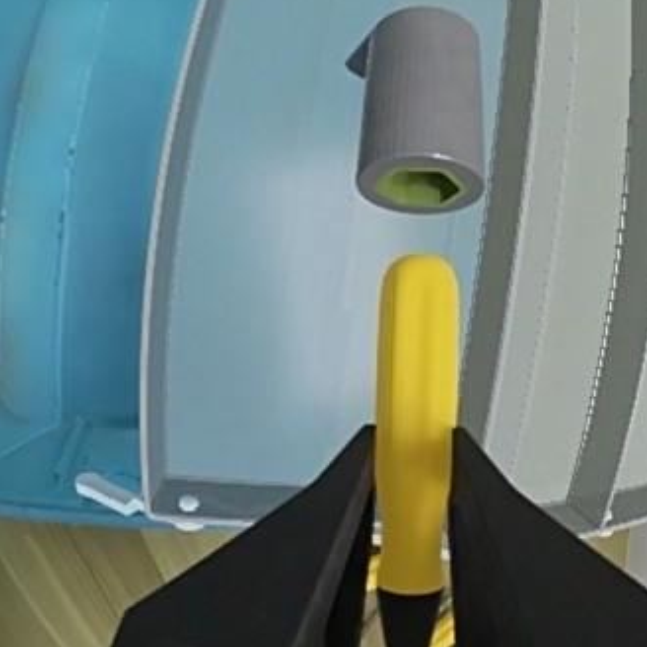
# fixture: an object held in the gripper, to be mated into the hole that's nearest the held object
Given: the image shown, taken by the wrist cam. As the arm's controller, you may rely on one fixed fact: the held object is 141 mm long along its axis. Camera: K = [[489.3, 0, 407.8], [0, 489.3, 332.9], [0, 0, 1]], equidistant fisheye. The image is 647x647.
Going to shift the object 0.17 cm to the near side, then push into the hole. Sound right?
Yes. It's already straight, so go ahead.
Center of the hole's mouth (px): (420, 188)
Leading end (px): (420, 257)
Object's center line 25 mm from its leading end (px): (417, 362)
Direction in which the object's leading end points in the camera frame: [0.03, -0.99, 0.15]
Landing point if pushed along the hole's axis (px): (422, 191)
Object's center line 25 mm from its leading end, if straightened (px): (416, 362)
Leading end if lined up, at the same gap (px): (418, 255)
